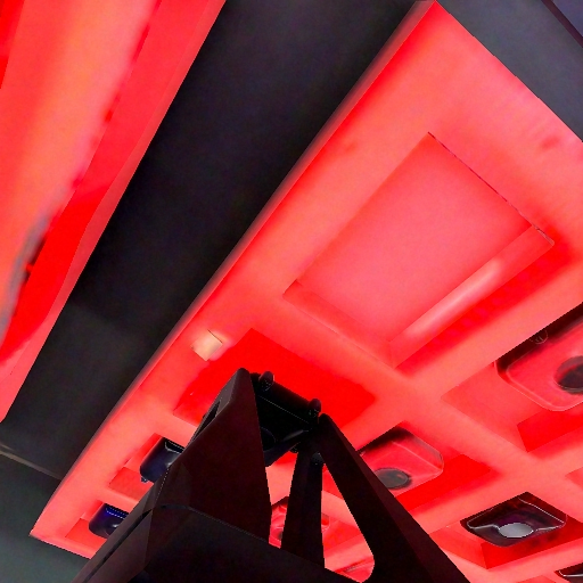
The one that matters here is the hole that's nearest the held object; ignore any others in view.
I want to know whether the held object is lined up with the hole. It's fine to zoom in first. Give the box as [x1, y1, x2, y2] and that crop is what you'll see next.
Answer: [80, 253, 410, 583]
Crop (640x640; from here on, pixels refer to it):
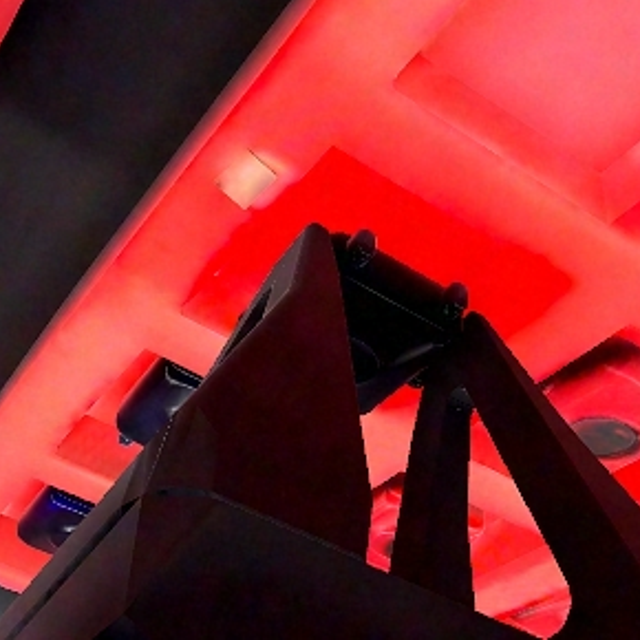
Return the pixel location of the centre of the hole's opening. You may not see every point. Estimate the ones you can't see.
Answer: [350, 293]
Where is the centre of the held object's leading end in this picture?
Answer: [347, 314]
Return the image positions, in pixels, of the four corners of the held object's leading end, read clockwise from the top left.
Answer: [330, 216], [477, 300], [361, 396], [225, 327]
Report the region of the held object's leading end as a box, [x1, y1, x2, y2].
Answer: [225, 216, 477, 396]
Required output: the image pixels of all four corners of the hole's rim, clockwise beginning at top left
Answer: [334, 141], [546, 271], [363, 408], [177, 313]
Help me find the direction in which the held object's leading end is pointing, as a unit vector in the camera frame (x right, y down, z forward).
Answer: [0.08, -0.54, 0.84]
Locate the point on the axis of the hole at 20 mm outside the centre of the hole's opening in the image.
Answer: [332, 382]
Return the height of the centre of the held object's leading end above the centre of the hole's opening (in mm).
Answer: 1.1 mm
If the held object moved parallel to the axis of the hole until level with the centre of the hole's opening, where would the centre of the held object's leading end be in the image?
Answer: [348, 310]
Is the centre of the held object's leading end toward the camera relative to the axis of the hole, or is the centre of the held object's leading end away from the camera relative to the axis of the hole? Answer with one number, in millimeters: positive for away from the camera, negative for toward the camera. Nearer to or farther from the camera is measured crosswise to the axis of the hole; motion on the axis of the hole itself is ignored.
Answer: 5.2
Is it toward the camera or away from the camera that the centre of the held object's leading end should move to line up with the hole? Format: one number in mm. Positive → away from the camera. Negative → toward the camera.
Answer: -5.2
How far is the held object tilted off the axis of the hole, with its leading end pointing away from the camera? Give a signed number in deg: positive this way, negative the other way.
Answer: 1
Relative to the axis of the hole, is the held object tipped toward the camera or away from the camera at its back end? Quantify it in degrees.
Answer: Toward, 1°
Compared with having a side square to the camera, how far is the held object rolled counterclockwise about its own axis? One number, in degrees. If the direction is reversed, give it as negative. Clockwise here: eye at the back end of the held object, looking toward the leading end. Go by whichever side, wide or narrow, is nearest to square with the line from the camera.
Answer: -26
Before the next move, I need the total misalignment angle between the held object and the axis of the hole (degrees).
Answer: 1°
